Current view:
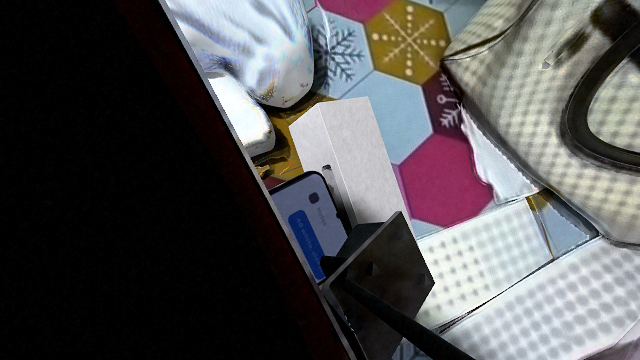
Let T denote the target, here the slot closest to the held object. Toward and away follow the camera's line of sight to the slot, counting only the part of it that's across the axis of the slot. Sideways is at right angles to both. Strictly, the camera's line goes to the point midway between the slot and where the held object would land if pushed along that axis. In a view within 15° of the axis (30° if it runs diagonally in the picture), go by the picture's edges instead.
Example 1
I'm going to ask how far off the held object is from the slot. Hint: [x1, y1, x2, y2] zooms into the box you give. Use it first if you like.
[220, 110, 430, 320]
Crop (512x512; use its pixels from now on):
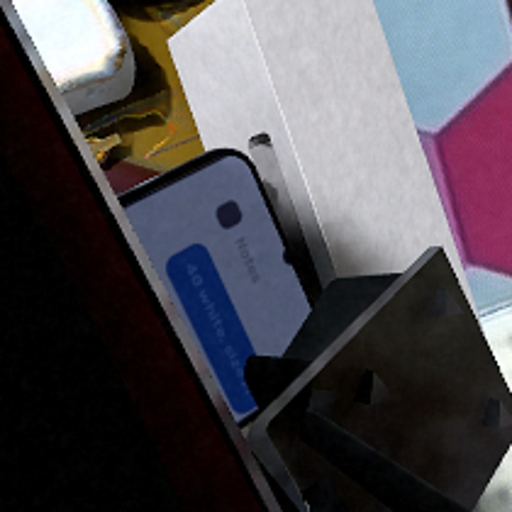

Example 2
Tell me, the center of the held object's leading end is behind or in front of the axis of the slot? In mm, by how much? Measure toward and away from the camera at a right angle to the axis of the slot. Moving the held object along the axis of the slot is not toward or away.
In front, 6 mm

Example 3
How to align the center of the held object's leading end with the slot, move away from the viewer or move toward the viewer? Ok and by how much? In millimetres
Away, 6 mm

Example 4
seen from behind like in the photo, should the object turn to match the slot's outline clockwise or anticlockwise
anticlockwise

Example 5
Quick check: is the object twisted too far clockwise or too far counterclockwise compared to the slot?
clockwise

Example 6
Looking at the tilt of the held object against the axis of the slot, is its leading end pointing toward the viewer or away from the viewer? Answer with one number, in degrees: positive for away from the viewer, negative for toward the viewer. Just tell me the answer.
-15

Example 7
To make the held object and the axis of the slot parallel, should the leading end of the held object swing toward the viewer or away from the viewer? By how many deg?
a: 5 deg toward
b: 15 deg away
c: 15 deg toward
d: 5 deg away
b

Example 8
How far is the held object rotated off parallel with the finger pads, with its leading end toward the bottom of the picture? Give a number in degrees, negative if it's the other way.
+1

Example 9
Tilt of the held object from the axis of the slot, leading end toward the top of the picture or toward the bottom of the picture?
Up

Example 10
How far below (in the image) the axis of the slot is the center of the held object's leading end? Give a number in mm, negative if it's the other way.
-2

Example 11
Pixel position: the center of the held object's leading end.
(289, 251)

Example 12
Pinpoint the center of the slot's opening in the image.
(297, 254)

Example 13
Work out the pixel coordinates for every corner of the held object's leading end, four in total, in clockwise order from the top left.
(241, 151), (252, 151), (336, 348), (322, 340)

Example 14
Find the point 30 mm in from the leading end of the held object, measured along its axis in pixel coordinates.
(198, 305)

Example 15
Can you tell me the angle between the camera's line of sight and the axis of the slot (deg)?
54 deg

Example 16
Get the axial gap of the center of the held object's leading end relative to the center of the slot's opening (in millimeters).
6 mm

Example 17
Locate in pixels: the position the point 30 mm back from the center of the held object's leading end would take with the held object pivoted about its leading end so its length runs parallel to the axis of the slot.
(203, 295)

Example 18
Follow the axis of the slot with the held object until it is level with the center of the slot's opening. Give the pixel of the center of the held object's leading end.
(305, 243)
